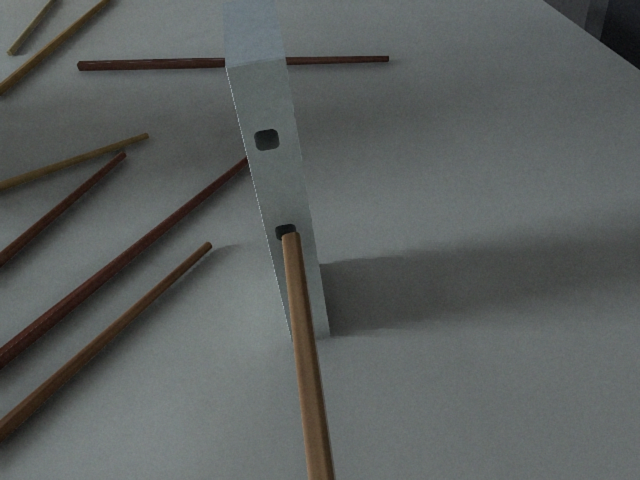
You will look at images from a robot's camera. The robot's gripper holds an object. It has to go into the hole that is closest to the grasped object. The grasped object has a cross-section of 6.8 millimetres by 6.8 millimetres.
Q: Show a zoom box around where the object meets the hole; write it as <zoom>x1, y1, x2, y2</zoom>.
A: <zoom>210, 190, 330, 310</zoom>
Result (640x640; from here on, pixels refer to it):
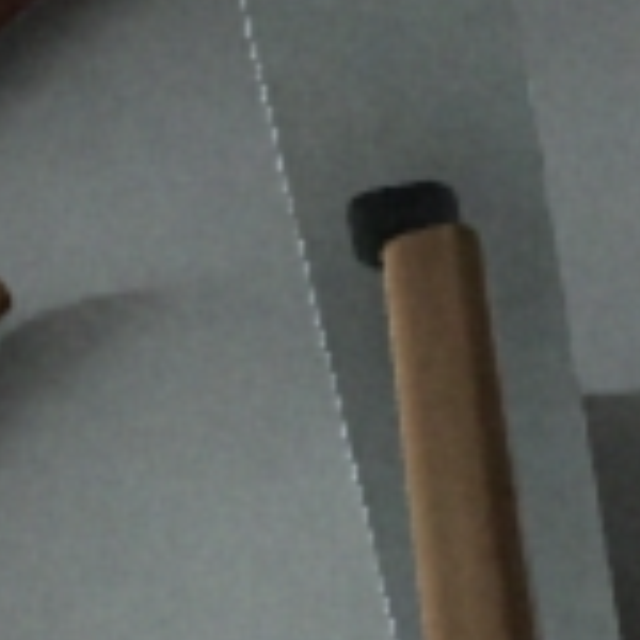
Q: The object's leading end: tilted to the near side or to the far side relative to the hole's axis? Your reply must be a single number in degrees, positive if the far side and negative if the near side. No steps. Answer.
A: 0
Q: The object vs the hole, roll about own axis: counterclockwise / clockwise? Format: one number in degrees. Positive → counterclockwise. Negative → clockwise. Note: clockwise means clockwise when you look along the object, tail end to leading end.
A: 6
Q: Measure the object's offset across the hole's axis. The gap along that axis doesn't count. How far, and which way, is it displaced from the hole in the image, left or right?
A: 2 mm right
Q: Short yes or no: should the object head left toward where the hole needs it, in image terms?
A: Yes
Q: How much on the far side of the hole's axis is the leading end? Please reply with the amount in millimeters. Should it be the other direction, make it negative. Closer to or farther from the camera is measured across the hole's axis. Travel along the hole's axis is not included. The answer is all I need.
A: -3
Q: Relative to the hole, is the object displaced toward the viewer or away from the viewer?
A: Toward the viewer
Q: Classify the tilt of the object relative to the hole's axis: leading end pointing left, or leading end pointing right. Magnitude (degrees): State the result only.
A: Right, 1°
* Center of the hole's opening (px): (405, 225)
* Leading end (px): (436, 256)
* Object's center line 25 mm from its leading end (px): (470, 530)
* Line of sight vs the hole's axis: 43°
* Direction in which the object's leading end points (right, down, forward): [-0.12, -0.70, 0.71]
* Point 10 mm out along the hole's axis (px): (419, 324)
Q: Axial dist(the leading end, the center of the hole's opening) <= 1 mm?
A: No
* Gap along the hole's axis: 7 mm
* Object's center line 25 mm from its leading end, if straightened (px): (475, 527)
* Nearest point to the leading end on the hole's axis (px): (415, 295)
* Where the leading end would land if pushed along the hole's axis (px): (425, 186)
